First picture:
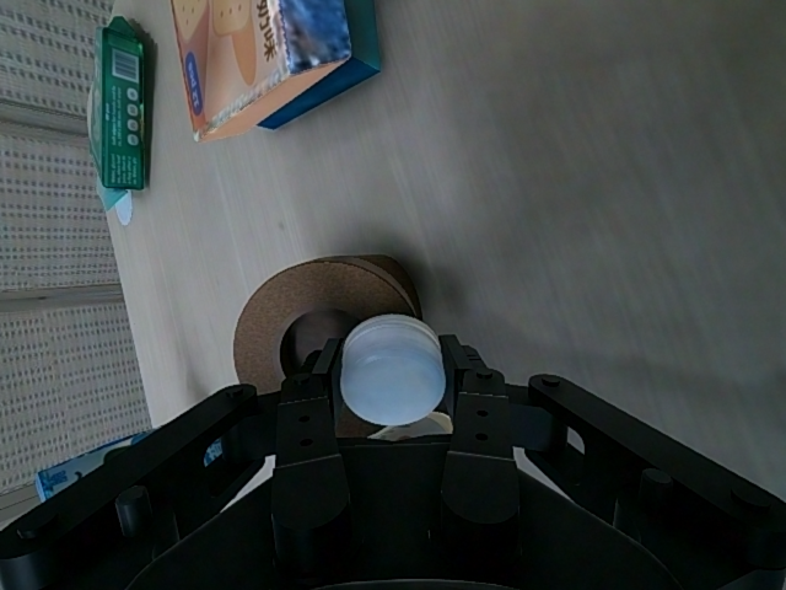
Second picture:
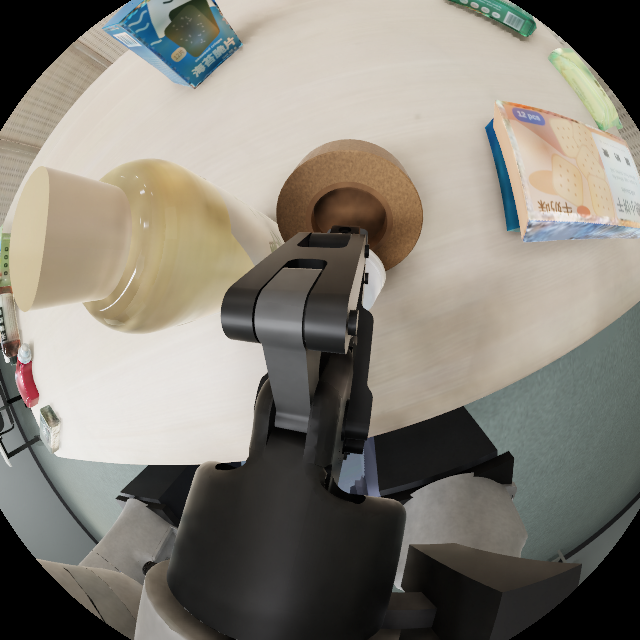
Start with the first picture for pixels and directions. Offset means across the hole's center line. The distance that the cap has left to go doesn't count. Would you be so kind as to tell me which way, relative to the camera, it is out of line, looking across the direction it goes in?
Toward the camera
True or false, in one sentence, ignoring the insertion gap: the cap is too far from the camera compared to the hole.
False, it is not too far from the camera.
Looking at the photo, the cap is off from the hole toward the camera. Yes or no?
Yes
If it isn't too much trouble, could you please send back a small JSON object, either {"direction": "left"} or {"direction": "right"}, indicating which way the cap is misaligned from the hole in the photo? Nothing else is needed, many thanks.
{"direction": "right"}
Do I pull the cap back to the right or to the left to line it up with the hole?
left
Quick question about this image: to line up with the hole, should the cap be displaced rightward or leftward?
It should be displaced leftward.
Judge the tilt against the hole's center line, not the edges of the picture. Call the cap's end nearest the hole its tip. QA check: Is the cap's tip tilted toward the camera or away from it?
The tip is tilted 19° toward the camera.
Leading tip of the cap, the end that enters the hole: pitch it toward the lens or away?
Away
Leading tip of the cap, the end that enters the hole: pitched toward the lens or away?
Toward the lens
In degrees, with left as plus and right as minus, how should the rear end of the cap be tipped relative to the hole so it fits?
+6°
